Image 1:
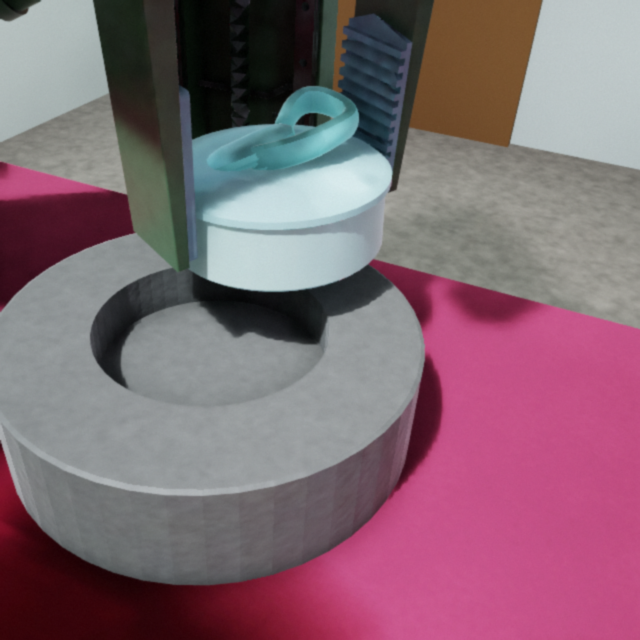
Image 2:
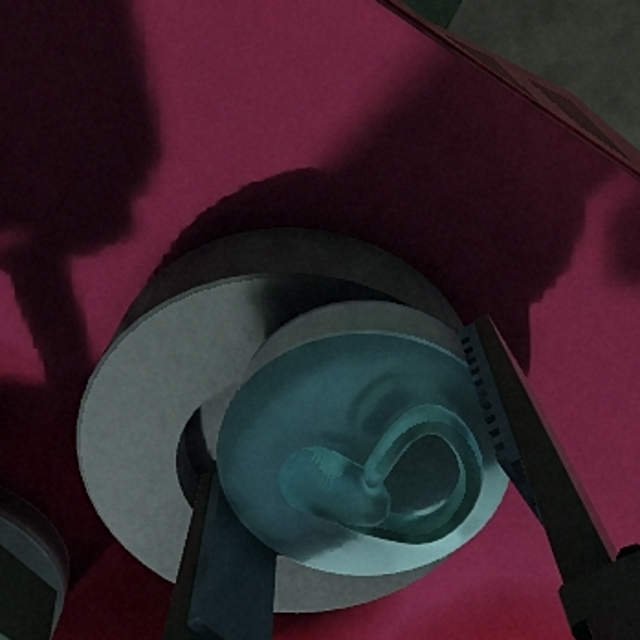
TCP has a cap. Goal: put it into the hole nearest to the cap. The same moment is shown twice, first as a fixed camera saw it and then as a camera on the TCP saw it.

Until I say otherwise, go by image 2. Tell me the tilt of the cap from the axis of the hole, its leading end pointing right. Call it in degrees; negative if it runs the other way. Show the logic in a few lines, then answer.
Leading end at (365, 417)
30 mm back along its center line: (365, 489)
If it were straight, that would be at (371, 491)
The difference has a component of 6.3 px left
At about 4.58 px/mm, that's 6.3 / 4.58 = 1.4 mm
Its tail end leans asin(1.4 / 30) = 3° that way, so its leading end points right
Answer: 3
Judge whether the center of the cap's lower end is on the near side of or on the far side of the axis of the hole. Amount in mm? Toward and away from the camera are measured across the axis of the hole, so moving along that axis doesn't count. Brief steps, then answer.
Image 2: leading end at (365, 417), hole at (293, 472)
Image 1: leading end at (277, 236), hole at (212, 324)
Let g be the gap along the axis, d the offset away from image 2's camera, and s the offset to the right in image 2
s ≈ 19.2 mm
In image 2 it looks -14.8 mm out along the axis: 0.61 g + 0.79 d - 0.06 s = -14.8
In image 1 it looks 26.2 mm out along the axis: 0.8 g - 0.6 d - 0.03 s = 26.2
Solving: g = 13.0 mm, d = -27.3 mm
Answer: near side, 27.3 mm
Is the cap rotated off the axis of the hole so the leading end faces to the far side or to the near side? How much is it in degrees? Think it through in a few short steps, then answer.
If it were straight, the cap would be seen about 33° from end-on
It's seen about 32° from end-on
Its tail end leans 33 - 32 = 1° to the near side, so its leading end points to the far side
Answer: far side, 1°
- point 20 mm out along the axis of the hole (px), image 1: (210, 264)
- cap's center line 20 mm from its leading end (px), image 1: (275, 175)
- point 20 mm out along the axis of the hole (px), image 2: (291, 517)
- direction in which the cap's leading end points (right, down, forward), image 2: [-0.02, -0.56, 0.83]
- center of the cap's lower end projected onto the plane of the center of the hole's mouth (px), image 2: (362, 390)
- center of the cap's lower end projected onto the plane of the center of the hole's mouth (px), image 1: (276, 272)
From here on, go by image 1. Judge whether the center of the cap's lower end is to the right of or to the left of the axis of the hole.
right
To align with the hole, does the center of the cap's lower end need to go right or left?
left
